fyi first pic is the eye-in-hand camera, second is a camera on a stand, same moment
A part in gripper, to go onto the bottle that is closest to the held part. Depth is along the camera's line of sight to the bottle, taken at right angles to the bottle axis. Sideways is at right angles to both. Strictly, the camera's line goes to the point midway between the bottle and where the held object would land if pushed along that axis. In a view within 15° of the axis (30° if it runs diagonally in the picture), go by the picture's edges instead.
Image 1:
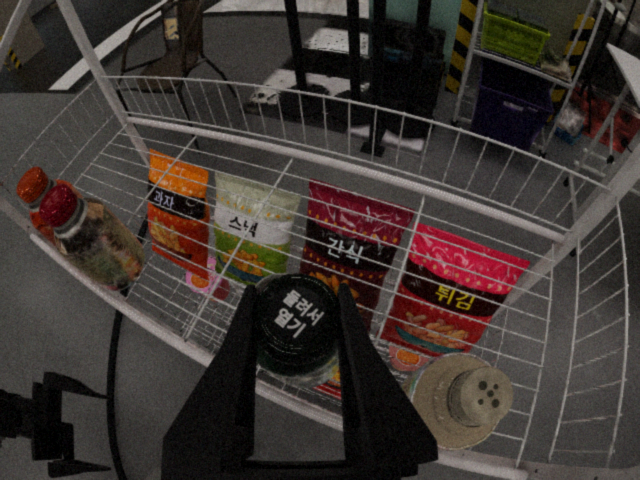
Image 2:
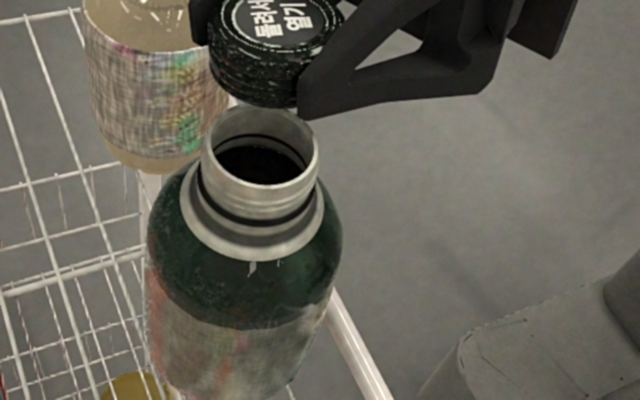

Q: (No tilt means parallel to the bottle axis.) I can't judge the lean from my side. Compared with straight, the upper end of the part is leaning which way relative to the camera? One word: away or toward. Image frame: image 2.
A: away
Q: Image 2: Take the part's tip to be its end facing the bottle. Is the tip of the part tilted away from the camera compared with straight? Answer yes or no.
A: no
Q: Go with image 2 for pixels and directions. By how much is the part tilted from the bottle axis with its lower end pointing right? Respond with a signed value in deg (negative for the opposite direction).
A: +6
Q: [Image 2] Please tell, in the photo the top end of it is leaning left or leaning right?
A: left
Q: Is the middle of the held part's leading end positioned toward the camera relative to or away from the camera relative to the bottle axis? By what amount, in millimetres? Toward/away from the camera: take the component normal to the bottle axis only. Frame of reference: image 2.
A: Away, 18.9 mm
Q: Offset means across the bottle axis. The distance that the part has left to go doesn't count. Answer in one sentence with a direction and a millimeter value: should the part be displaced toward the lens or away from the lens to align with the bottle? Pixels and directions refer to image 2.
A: It should be displaced 18.9 mm toward the lens.
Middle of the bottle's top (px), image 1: (278, 301)
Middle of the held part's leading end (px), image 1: (296, 323)
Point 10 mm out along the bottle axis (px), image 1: (274, 294)
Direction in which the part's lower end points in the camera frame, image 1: [-0.06, 0.49, 0.87]
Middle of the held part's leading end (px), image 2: (276, 65)
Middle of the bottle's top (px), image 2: (263, 143)
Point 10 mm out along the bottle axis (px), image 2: (267, 119)
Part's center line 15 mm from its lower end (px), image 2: (279, 21)
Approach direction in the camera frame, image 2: [-0.19, 0.58, 0.79]
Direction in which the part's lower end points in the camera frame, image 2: [-0.09, 0.66, 0.74]
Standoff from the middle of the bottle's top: 12.2 mm
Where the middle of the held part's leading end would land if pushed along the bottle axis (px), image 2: (270, 95)
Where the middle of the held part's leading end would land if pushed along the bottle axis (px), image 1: (300, 330)
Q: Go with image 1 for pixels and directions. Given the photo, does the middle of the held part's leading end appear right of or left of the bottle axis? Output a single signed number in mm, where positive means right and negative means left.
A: +2.3
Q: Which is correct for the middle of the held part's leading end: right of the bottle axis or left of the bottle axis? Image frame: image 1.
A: Right
